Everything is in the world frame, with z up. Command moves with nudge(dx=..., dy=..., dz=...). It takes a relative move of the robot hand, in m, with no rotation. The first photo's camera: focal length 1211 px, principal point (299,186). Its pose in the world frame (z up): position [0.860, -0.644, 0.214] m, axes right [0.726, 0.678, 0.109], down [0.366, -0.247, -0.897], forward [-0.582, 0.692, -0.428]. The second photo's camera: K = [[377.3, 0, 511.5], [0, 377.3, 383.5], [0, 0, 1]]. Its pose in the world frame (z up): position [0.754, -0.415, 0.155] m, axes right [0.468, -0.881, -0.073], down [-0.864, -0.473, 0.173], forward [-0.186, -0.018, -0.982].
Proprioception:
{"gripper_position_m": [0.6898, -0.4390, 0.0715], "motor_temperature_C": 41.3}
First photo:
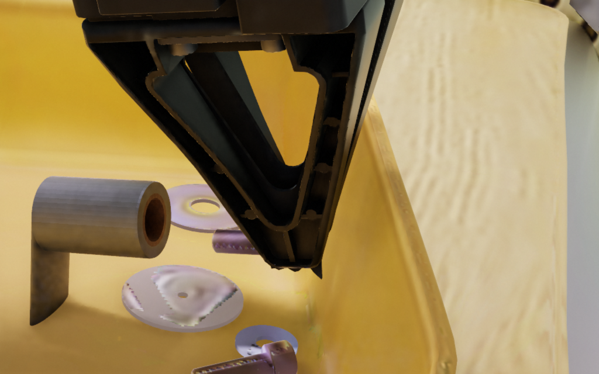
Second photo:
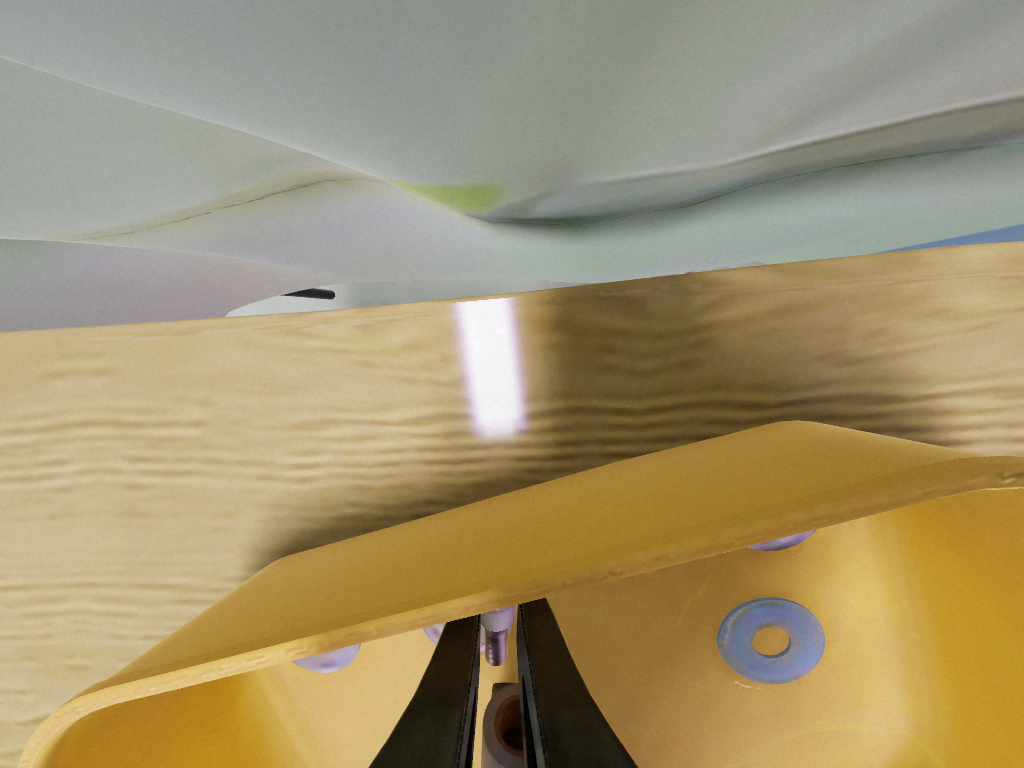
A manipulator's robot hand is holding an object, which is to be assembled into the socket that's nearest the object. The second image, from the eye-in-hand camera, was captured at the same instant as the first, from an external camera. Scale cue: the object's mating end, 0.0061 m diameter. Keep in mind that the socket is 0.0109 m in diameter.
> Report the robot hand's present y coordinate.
-0.4390 m
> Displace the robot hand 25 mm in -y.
nudge(dx=0.0000, dy=-0.0250, dz=0.0000)
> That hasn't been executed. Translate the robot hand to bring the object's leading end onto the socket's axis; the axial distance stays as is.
nudge(dx=0.0016, dy=-0.0078, dz=0.0082)
